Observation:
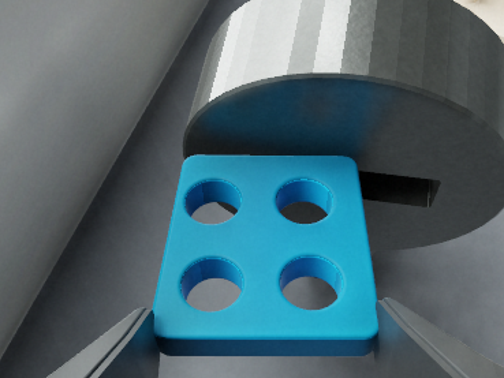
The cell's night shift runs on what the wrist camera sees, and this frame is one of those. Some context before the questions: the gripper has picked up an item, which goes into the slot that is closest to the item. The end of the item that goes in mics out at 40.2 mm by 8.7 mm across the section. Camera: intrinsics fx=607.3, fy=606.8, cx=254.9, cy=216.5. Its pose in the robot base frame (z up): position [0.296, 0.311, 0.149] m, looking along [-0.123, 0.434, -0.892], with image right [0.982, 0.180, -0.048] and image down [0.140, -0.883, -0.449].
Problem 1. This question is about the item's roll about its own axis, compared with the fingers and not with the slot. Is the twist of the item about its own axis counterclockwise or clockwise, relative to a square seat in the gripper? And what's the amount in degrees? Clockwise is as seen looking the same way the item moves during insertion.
0 degrees
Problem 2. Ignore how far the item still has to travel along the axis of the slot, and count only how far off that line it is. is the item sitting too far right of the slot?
no
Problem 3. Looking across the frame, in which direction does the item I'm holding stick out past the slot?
To the left.
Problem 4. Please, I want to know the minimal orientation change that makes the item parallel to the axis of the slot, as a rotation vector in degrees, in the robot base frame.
[10, 0, -10]
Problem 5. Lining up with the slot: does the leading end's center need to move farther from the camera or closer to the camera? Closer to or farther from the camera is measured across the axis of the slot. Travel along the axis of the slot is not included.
Farther
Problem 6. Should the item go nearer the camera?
No
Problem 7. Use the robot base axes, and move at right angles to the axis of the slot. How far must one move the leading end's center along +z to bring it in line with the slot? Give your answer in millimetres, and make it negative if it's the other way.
-8
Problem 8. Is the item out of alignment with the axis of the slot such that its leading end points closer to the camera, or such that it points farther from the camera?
Farther
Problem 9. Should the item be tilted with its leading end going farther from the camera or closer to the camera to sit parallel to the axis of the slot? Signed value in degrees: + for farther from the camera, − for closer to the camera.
-10
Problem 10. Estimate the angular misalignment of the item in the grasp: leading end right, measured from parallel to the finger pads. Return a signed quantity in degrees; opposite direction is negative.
3
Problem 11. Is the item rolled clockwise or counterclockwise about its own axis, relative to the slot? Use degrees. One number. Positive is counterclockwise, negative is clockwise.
-1
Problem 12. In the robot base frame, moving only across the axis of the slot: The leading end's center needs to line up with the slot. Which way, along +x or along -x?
+x
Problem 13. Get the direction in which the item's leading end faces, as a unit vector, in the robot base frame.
[-0.17, 0.97, -0.17]
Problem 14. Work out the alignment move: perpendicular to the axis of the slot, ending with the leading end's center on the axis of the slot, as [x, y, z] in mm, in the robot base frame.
[17.0, 0.0, -8.4]
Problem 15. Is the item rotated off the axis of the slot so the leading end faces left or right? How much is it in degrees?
Left, 9 degrees
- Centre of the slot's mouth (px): [340, 183]
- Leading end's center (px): [268, 165]
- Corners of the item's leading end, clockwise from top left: [185, 153], [351, 152], [347, 177], [189, 178]
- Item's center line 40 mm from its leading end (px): [267, 324]
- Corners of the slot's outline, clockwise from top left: [247, 157], [441, 180], [430, 207], [251, 185]
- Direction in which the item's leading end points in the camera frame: [0.02, -0.81, 0.59]
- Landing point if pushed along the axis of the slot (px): [270, 155]
